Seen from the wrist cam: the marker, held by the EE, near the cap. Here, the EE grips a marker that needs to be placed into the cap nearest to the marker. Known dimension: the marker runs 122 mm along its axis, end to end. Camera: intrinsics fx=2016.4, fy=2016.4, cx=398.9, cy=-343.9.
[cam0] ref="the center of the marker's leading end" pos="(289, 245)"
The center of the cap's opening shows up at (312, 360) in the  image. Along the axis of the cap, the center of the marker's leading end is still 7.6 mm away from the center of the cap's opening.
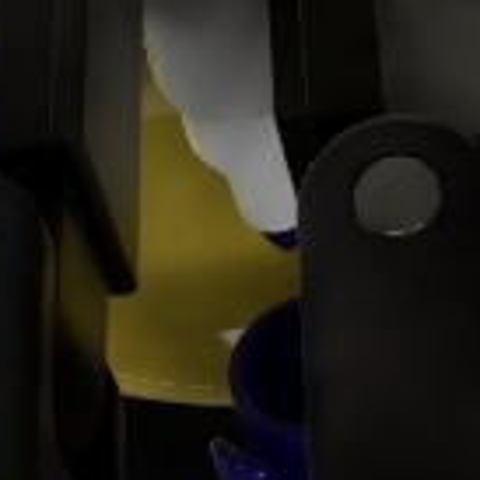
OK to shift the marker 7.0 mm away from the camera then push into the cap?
No. That move goes the wrong way. Swing the marker's rear end 7° away from the camera, pivoting on its leading end. Shift the marker 7.0 mm toward the camera. Then slide it straight in.
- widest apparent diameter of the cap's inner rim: 147 px
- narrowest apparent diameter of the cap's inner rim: 119 px
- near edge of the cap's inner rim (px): (327, 420)
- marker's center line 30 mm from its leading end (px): (238, 36)
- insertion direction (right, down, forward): [0.14, 0.83, 0.54]
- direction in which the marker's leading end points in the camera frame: [0.10, 0.76, 0.64]
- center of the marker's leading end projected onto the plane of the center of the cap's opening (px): (303, 300)
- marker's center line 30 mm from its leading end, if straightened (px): (230, 3)
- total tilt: 7°
